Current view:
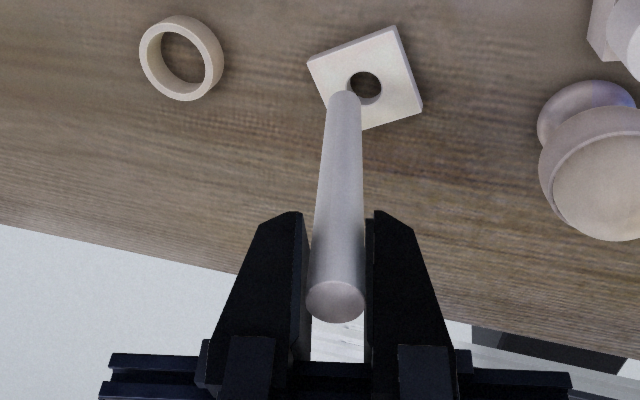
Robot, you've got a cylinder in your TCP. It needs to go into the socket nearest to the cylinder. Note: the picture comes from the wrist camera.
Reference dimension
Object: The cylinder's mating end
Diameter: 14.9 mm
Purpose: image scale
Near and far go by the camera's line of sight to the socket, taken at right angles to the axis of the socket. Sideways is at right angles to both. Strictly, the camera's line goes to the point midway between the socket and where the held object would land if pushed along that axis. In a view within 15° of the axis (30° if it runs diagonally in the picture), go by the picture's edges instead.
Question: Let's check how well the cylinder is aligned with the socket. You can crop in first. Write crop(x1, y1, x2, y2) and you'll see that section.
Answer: crop(280, 30, 440, 190)
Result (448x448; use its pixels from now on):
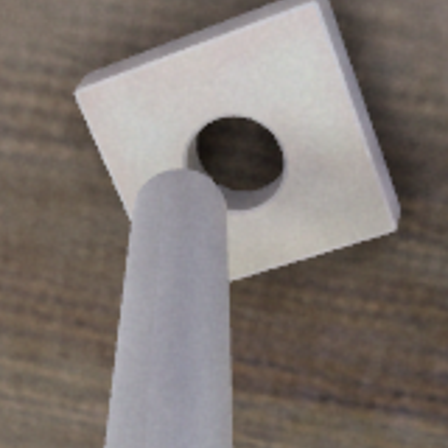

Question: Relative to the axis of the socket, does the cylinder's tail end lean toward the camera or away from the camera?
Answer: toward

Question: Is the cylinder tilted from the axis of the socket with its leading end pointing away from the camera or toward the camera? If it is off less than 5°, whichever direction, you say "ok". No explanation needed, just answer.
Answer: ok

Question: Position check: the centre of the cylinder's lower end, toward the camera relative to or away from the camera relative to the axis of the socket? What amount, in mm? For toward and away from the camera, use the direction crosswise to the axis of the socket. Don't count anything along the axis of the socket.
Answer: toward, 1.6 mm

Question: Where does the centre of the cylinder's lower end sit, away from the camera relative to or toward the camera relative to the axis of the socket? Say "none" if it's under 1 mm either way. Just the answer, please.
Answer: toward
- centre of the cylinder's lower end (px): [180, 212]
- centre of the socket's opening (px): [235, 165]
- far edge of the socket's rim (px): [215, 206]
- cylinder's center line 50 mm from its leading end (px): [167, 375]
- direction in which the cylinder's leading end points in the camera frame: [0.07, -0.57, 0.82]
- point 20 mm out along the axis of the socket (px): [215, 211]
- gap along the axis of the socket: 29.0 mm
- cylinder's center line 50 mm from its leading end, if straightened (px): [104, 371]
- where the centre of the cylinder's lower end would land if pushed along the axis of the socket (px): [212, 144]
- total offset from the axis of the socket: 5.3 mm
